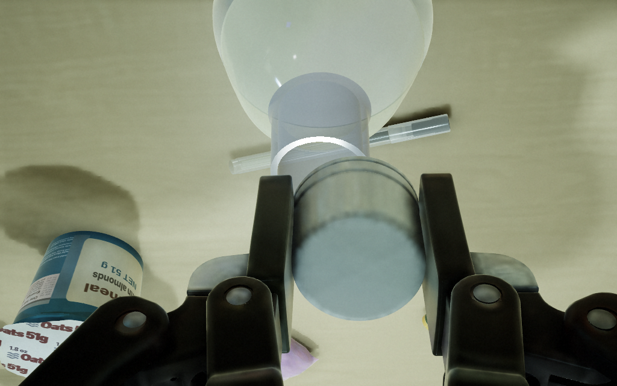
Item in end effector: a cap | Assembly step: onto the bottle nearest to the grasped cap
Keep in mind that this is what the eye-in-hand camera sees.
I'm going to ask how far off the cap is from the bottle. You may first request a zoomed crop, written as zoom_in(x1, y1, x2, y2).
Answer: zoom_in(190, 66, 510, 386)
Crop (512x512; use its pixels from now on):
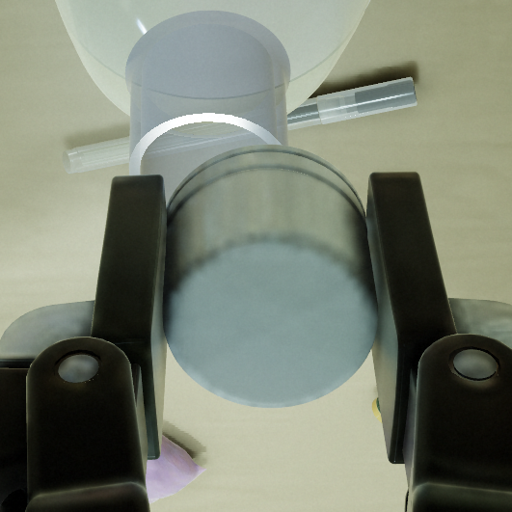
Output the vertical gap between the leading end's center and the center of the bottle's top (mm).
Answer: 7 mm
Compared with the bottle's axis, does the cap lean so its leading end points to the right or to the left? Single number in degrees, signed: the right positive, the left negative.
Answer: 0
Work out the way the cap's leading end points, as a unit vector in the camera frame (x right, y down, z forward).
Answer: [0.04, -0.49, 0.87]
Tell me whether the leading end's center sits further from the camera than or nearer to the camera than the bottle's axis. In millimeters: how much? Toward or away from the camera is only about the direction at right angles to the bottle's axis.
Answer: Further, 6 mm
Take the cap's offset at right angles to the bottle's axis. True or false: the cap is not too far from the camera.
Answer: False
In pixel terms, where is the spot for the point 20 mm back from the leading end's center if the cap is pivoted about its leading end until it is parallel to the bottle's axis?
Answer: (266, 340)
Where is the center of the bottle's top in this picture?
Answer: (210, 173)
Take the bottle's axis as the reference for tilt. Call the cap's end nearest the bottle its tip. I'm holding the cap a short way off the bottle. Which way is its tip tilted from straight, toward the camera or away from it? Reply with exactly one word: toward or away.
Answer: away
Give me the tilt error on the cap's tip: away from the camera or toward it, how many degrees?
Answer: Away from the camera, 18°
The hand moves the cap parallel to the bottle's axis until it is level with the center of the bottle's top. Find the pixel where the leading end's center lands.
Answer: (261, 200)
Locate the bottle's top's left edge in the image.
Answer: (128, 174)
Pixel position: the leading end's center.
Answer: (262, 233)
